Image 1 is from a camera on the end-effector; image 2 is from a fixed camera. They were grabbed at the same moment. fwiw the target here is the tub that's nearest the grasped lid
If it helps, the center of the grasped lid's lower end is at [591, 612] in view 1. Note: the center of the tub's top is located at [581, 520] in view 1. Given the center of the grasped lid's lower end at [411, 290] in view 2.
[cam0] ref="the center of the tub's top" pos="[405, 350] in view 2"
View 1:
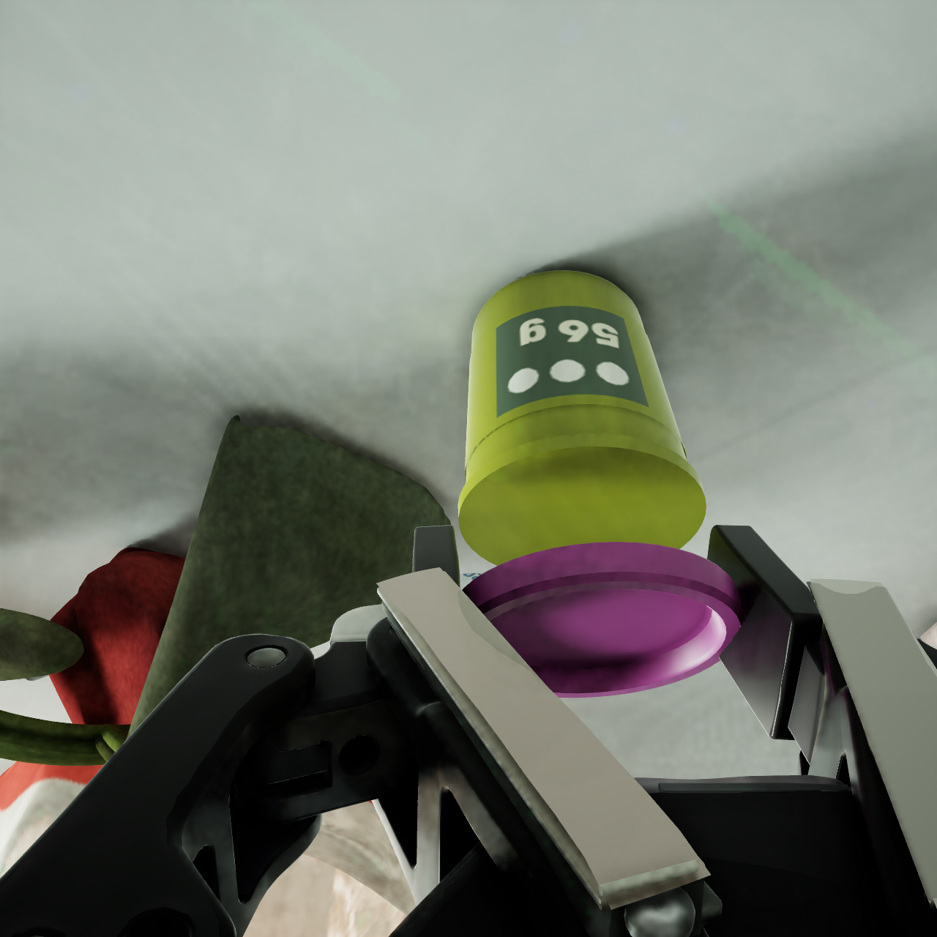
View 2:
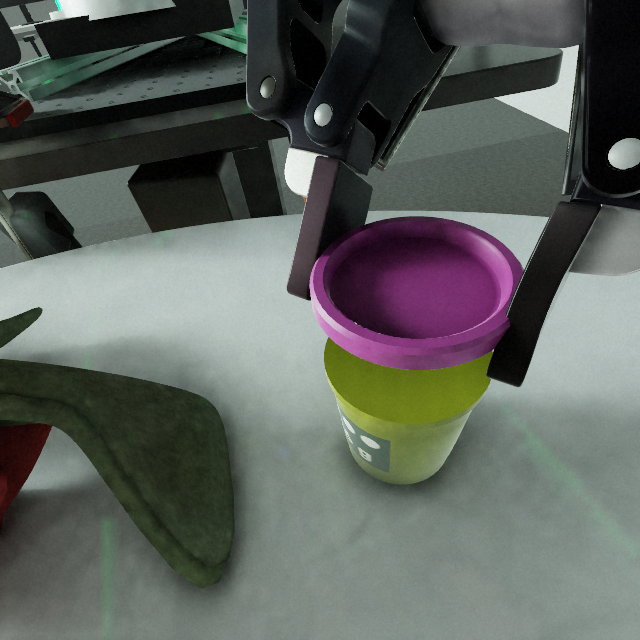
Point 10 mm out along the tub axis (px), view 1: [585, 566]
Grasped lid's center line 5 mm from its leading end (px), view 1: [594, 639]
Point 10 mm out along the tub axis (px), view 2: [406, 325]
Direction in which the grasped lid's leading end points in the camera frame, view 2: [0.12, 0.70, 0.71]
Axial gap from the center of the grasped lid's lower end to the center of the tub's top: 20.4 mm
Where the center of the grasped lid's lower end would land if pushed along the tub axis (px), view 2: [408, 345]
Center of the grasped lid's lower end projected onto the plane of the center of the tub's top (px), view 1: [582, 514]
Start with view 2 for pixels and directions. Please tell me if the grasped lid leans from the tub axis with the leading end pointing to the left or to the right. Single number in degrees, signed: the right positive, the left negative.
-1
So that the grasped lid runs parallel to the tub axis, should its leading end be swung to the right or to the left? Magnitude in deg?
1 degree right
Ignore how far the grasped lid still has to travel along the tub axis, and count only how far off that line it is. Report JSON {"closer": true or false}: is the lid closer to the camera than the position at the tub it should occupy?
{"closer": false}
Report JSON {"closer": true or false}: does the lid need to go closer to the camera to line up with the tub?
{"closer": true}
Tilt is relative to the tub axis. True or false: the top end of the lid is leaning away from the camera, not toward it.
False
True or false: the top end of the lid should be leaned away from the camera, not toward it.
True
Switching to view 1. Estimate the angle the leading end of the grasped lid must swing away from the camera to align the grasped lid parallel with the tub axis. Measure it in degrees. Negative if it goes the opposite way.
1
